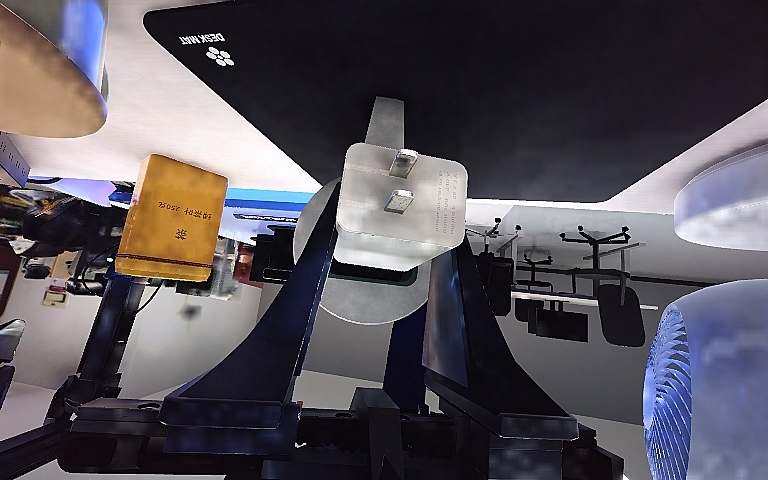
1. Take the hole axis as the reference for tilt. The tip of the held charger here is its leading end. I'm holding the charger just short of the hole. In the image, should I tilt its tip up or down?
Up
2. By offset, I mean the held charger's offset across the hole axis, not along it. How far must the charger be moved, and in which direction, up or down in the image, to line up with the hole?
2 mm down
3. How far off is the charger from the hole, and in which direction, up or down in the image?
2 mm up
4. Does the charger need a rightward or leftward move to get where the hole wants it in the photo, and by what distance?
Leftward, 1 mm
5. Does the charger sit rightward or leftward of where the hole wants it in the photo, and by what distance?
Rightward, 1 mm
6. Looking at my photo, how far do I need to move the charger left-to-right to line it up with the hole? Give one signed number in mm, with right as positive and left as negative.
-1 mm
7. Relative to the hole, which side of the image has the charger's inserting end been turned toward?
Left
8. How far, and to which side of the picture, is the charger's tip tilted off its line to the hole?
3° to the left
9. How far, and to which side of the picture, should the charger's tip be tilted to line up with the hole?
3° to the right
